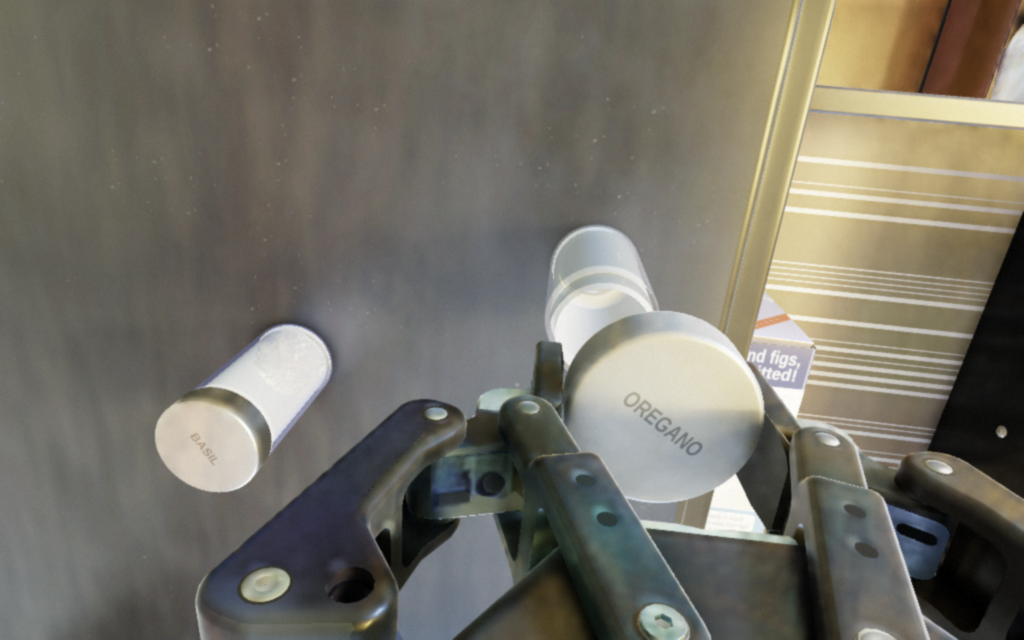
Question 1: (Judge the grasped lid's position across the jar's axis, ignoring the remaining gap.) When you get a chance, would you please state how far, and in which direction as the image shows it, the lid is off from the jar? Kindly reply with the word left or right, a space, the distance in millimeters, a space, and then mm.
right 10.9 mm

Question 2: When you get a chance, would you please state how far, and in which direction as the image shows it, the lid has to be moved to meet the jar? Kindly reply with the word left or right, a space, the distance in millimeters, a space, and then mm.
left 10.9 mm

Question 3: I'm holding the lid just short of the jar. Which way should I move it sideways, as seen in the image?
Left.

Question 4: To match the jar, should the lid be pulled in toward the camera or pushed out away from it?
Pushed out

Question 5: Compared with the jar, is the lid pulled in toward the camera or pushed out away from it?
Pulled in

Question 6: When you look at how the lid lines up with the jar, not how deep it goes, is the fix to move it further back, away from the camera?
Yes
